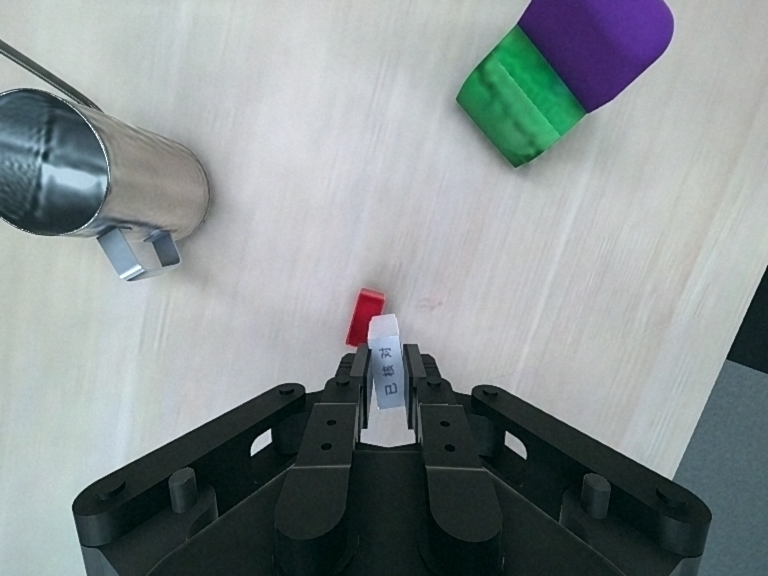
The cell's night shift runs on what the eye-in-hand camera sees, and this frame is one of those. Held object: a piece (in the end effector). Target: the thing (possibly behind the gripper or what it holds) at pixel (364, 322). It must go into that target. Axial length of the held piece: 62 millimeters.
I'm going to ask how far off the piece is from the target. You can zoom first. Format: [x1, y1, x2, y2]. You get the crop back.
[270, 270, 450, 450]
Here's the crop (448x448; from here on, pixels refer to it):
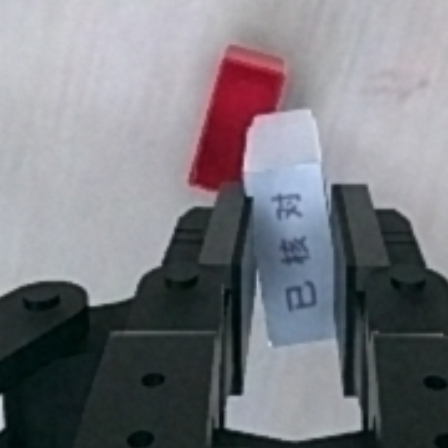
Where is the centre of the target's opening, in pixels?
(236,130)
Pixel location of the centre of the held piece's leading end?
(291,176)
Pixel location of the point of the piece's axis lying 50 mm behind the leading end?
(294,236)
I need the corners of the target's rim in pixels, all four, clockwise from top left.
(225,60), (282,76), (246,198), (190,182)
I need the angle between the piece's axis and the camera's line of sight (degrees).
13 degrees
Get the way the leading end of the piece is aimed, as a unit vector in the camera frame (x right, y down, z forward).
[0.00, -0.07, 1.00]
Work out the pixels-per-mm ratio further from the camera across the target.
3.6
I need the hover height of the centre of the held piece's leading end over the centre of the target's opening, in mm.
7.9 mm
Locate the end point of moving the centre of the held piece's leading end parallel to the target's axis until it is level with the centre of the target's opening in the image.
(291,167)
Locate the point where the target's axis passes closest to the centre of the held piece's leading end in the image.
(234,138)
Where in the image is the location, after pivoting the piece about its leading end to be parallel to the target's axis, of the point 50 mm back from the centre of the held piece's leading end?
(295,258)
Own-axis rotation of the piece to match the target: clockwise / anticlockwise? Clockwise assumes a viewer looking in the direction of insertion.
Clockwise
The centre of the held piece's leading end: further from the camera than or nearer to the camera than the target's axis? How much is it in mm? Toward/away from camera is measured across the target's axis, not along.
Further, 9.4 mm
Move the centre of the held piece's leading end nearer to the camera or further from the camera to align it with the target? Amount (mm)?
Nearer, 9.4 mm
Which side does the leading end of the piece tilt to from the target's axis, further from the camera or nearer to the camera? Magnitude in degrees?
Further, 5 degrees
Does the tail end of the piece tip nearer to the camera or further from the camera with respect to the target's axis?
Nearer
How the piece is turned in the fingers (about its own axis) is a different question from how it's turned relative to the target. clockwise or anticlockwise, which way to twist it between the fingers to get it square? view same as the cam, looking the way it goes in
clockwise
